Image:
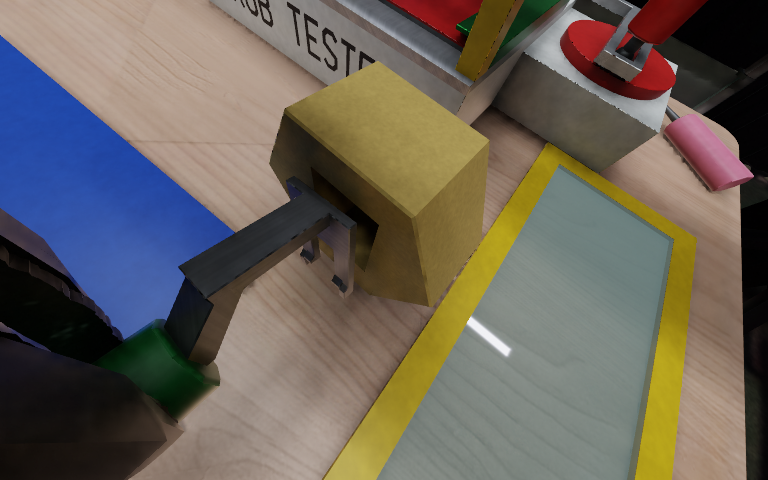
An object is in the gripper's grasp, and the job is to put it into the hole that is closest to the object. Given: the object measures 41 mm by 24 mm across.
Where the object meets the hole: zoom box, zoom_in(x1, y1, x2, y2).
zoom_in(110, 50, 510, 450)
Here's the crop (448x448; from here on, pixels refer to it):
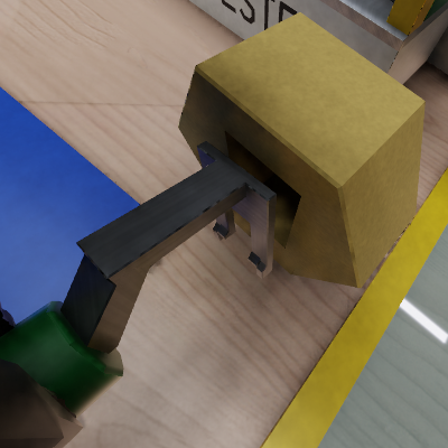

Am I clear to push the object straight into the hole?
No. Swing the object's back end 3 deg toward the bottom of the picture and 7 deg further from the camera, pivoting on its leading end. Turn it 9 deg clockwise, as seen from its back end. Then guide it straight in.

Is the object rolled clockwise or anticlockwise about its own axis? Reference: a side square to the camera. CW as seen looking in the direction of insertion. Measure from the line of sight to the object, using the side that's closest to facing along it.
anticlockwise

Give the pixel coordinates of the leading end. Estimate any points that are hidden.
[245, 215]

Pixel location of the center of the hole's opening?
[261, 201]

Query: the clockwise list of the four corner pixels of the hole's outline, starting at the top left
[224, 129], [301, 196], [285, 248], [237, 205]

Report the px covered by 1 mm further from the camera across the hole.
1.0

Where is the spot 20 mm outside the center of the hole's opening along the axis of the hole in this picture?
[208, 247]

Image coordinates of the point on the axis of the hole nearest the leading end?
[245, 215]

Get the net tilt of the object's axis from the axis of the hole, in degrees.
8 deg
